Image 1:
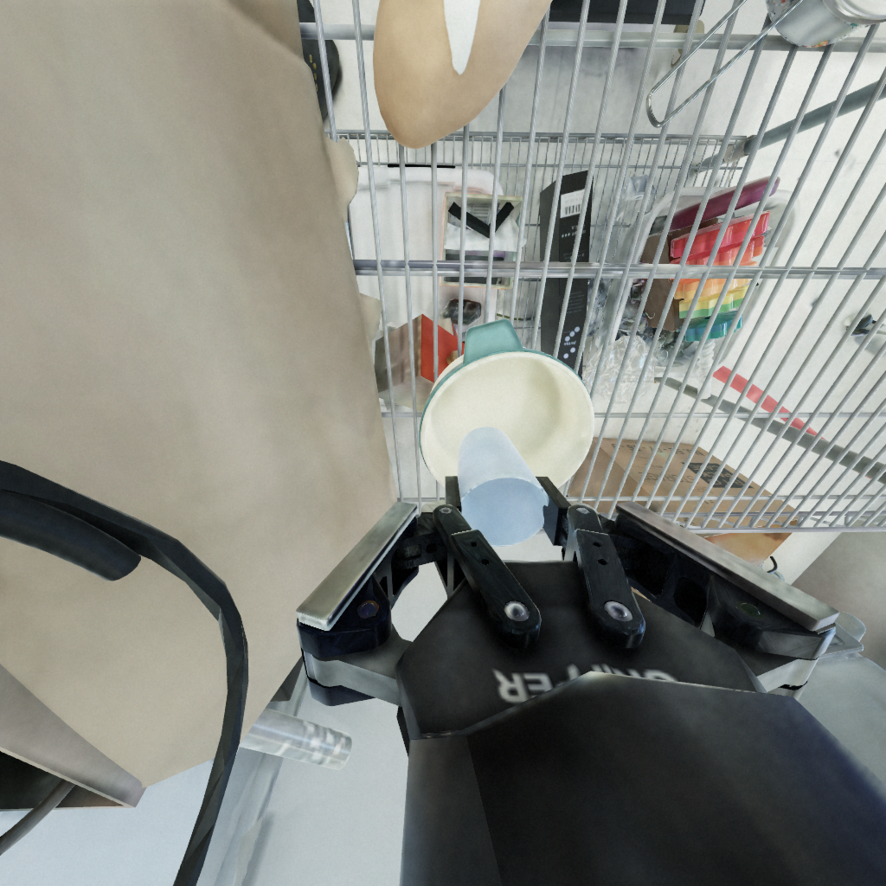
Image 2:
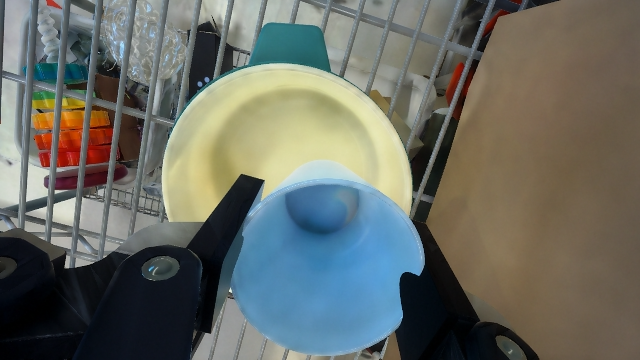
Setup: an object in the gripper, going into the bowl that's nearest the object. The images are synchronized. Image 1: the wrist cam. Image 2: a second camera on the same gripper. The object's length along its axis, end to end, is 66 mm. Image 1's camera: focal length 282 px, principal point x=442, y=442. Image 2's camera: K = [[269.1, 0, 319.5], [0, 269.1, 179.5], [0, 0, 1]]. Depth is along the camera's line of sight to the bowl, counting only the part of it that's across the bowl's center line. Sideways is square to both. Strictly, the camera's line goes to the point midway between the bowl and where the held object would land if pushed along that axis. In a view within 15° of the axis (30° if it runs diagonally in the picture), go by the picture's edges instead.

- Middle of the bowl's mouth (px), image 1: x=507, y=442
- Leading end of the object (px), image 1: x=484, y=449
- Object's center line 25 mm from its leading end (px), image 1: x=490, y=469
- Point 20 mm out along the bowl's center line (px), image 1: x=513, y=456
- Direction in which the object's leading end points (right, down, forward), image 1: [-0.01, -0.49, 0.87]
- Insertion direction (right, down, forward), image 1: [-0.02, -0.49, 0.87]
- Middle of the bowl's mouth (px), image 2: x=287, y=197
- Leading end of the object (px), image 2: x=322, y=198
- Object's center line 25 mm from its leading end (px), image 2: x=323, y=216
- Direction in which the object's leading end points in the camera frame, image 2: [-0.01, -0.22, 0.97]
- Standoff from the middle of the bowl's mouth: 2 mm
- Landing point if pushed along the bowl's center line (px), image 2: x=322, y=196
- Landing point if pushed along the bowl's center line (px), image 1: x=484, y=448
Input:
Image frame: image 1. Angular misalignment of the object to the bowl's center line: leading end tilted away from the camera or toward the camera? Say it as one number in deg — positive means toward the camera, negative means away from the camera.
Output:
0
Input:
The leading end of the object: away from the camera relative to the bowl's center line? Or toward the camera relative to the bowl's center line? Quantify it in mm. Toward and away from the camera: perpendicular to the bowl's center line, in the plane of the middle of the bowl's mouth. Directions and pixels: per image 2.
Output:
3 mm toward
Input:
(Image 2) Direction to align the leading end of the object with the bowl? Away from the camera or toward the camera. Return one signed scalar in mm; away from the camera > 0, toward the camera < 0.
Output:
+3
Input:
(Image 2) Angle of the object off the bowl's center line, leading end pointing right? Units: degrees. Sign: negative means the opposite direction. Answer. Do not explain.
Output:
0
